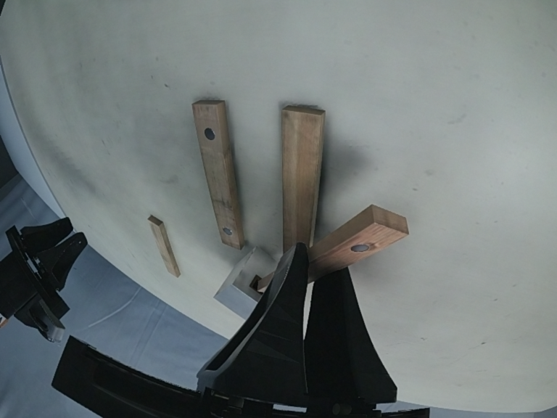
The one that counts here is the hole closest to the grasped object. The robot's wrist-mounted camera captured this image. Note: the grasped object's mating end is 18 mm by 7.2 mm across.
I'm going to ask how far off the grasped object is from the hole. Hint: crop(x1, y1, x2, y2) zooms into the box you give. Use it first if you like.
crop(220, 230, 320, 330)
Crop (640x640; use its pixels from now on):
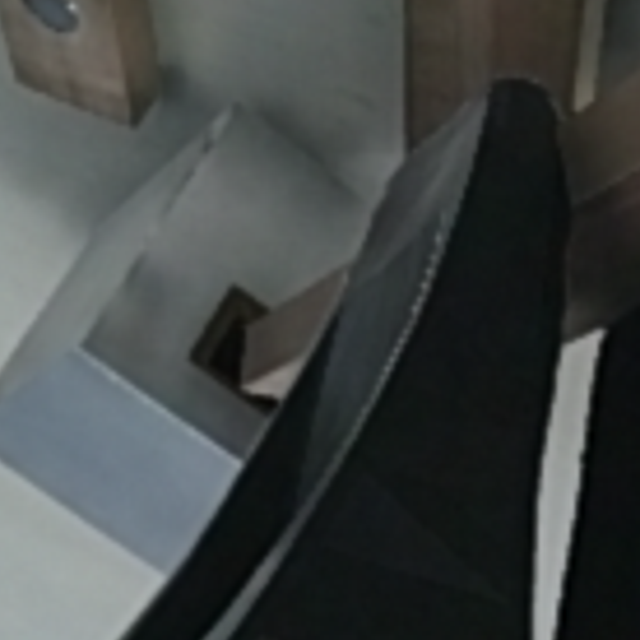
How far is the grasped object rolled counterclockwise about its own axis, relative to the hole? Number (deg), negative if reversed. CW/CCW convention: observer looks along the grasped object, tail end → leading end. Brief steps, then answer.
Across its leading end, its midline runs from x=317, y=404 to x=323, y=340
Matched to the hole, that would run from x=304, y=399 to x=336, y=345
So it's rolled about 25° counterclockwise
Final answer: 25
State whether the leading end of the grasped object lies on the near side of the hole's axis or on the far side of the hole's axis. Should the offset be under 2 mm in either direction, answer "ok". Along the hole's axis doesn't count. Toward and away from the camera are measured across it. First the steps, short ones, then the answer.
Leading end at x=320, y=372, hole at x=297, y=382
Gap along the axis ≈ 5.5 mm
Pushed straight in, it lands at x=298, y=383
Its miss has a component of 0.7 px to the far side
Scale that way ≈ 7.95 px/mm
Offset = 0.7 / 7.95 = 0.1 mm
Final answer: ok
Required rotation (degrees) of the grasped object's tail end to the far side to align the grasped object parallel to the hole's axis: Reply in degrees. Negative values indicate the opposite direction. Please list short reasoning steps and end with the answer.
Leading end at x=320, y=372
50 mm back along its center line: x=553, y=250
If it were straight, that would be at x=593, y=228
The difference has a component of 43.4 px to the near side
At about 9.47 px/mm, that's 43.4 / 9.47 = 4.6 mm
Its tail end leans asin(4.6 / 50) = 5° that way, so its leading end points to the far side
Final answer: 5
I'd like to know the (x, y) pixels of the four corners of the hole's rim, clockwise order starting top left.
x=244, y=300, x=384, y=400, x=350, y=464, x=206, y=363
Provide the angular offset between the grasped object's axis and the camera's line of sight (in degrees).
25°
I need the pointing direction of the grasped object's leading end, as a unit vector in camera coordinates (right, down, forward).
[-0.40, 0.46, 0.79]
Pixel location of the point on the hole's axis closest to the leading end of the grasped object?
x=319, y=371
